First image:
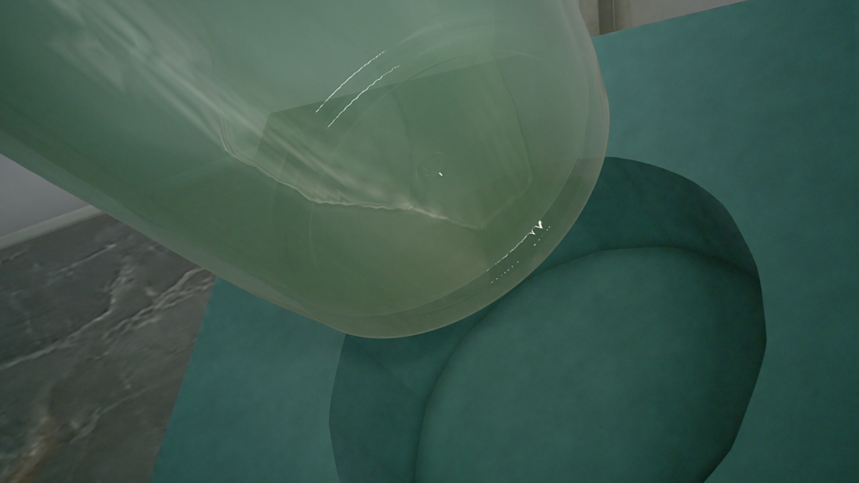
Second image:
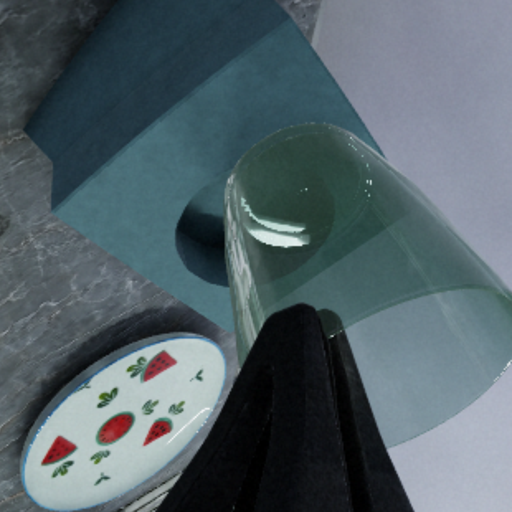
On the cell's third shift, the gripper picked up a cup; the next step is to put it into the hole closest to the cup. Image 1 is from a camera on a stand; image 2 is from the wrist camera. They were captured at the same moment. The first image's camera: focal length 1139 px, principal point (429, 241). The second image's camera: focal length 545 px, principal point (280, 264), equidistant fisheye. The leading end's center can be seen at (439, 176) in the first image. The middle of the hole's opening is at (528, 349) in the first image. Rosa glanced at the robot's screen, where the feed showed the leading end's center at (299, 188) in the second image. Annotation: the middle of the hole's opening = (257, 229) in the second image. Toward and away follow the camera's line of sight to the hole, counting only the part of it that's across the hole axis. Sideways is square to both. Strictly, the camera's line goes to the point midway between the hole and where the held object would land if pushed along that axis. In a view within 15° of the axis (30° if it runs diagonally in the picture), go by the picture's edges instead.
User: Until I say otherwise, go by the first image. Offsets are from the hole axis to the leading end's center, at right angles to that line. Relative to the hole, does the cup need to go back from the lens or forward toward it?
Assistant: Forward toward the lens, 29.9 mm.
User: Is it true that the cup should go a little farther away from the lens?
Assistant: No
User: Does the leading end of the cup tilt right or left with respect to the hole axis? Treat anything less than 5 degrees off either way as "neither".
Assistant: neither
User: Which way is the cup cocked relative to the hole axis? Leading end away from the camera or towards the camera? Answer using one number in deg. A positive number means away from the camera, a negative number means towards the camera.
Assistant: 0.1
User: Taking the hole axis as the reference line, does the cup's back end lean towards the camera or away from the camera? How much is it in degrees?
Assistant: Towards, 0.1 degrees
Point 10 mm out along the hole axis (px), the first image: (498, 317)
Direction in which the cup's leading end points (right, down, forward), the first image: [0.51, 0.52, 0.69]
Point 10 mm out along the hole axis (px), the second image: (264, 245)
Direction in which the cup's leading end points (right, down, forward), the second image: [-0.27, -0.69, 0.67]
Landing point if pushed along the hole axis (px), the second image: (291, 172)
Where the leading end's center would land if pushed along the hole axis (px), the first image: (471, 213)
